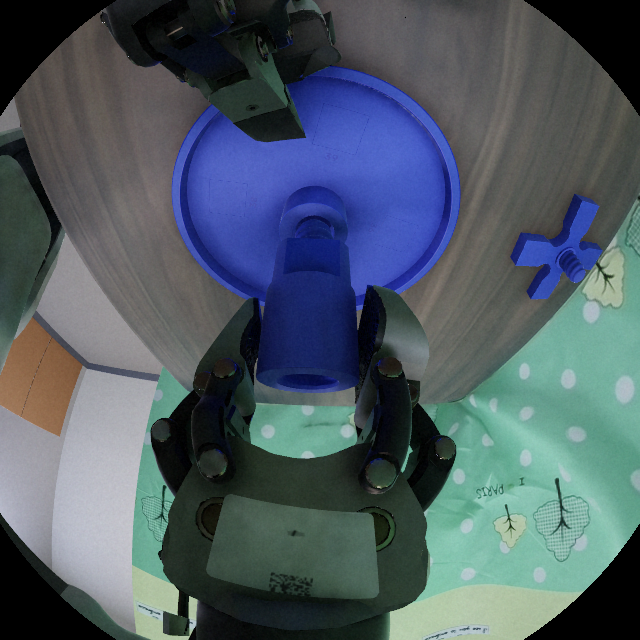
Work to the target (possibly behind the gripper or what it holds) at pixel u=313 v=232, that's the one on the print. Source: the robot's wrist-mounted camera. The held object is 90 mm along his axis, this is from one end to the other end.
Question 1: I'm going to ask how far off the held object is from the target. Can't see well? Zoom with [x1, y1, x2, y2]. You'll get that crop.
[230, 160, 420, 350]
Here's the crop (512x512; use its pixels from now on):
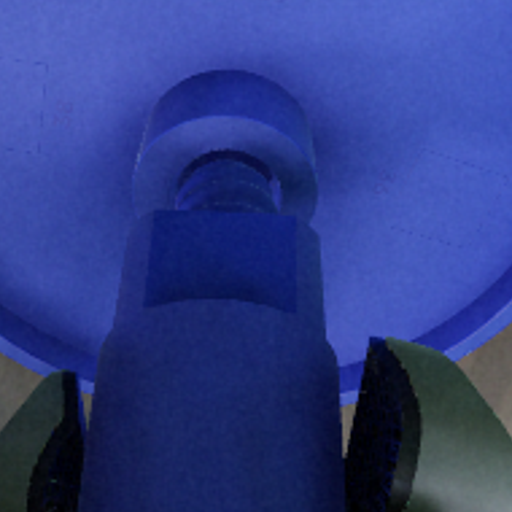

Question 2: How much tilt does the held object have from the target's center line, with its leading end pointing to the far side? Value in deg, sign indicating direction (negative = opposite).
-9

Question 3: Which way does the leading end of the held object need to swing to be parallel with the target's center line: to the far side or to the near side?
far side

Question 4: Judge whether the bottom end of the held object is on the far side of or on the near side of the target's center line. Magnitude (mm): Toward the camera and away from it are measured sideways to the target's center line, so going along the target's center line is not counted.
6 mm to the near side

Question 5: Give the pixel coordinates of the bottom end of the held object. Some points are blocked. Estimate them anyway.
[226, 187]

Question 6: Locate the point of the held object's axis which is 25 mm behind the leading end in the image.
[222, 271]

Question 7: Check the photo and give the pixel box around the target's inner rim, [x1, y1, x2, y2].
[169, 148, 281, 239]

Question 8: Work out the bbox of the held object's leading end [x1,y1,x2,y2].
[186, 156, 266, 215]

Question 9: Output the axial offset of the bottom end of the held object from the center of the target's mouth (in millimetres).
5

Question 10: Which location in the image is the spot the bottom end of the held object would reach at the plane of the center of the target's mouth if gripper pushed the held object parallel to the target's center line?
[227, 174]
